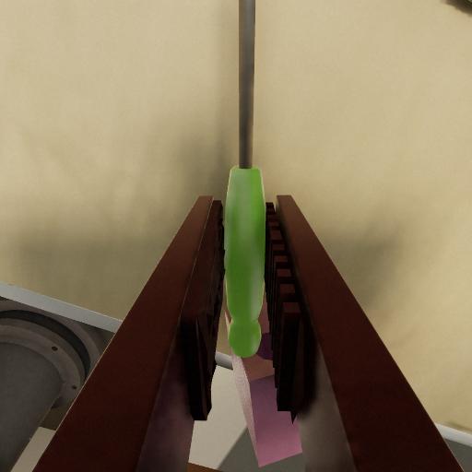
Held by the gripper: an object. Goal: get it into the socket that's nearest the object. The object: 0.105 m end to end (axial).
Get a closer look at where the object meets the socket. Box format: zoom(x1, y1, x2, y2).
zoom(140, 210, 380, 450)
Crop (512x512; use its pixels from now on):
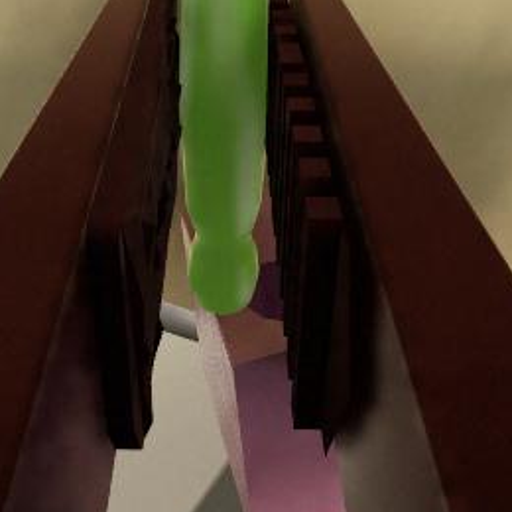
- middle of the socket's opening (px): (281, 288)
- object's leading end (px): (222, 292)
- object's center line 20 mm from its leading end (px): (223, 182)
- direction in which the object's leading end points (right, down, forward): [0.01, 0.90, 0.44]
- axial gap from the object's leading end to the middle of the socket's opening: 7 mm
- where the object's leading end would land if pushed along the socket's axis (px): (227, 328)
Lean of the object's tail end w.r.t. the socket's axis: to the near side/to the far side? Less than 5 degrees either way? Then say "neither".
neither
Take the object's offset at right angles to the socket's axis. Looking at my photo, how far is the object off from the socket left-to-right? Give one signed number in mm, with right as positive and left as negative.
-9 mm
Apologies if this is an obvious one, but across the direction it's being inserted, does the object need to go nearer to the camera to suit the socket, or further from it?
further
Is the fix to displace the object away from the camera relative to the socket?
Yes
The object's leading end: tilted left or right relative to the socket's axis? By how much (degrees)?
5.5 degrees left
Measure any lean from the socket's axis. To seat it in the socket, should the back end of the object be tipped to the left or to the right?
left
